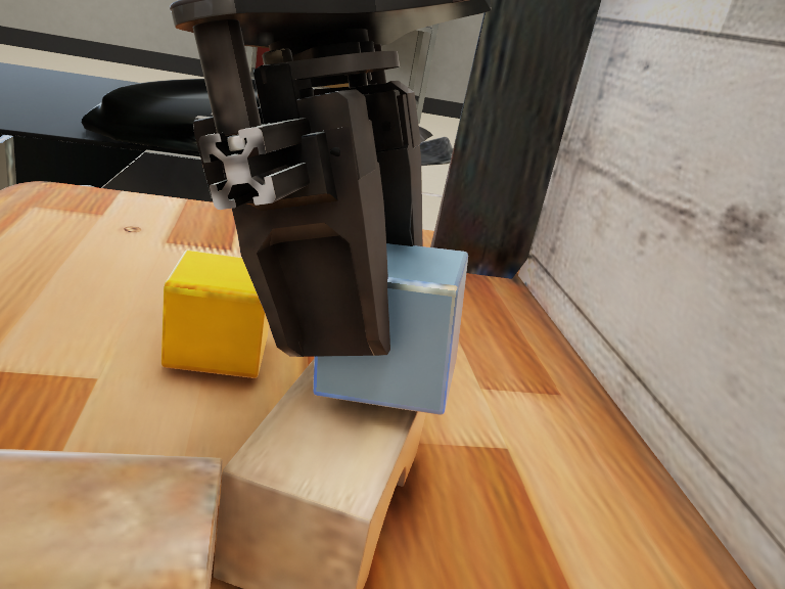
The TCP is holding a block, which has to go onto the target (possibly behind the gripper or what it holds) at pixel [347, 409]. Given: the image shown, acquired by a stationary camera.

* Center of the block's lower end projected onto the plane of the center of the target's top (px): (386, 391)

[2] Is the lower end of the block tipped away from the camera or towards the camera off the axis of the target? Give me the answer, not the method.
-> Towards
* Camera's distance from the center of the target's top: 15.1 cm

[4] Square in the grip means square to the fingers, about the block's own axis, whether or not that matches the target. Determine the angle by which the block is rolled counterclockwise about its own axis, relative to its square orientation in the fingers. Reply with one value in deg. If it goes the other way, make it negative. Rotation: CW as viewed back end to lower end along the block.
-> +1

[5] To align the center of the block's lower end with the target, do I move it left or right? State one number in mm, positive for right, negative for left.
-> -8
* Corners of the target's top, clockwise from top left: (331, 335), (438, 366), (371, 521), (220, 470)
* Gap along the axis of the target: 4 mm
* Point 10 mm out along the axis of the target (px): (354, 372)
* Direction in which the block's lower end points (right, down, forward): [-0.07, 0.94, 0.34]

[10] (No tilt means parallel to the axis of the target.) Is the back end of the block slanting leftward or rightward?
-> It slants leftward.

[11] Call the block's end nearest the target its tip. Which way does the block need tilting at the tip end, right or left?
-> Left
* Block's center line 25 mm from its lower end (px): (396, 278)
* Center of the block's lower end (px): (389, 378)

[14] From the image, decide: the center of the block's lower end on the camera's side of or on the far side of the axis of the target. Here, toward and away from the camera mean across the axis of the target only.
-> Far side

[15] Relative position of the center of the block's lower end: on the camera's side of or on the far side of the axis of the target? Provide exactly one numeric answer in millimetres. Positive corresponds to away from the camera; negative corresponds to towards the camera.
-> +10

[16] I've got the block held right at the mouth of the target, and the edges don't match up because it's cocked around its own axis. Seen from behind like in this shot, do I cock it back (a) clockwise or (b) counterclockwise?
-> a

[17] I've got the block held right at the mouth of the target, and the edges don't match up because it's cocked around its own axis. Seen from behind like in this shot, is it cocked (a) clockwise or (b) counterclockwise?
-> b

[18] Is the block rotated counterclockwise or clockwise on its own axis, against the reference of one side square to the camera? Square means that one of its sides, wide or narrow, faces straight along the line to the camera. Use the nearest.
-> Clockwise
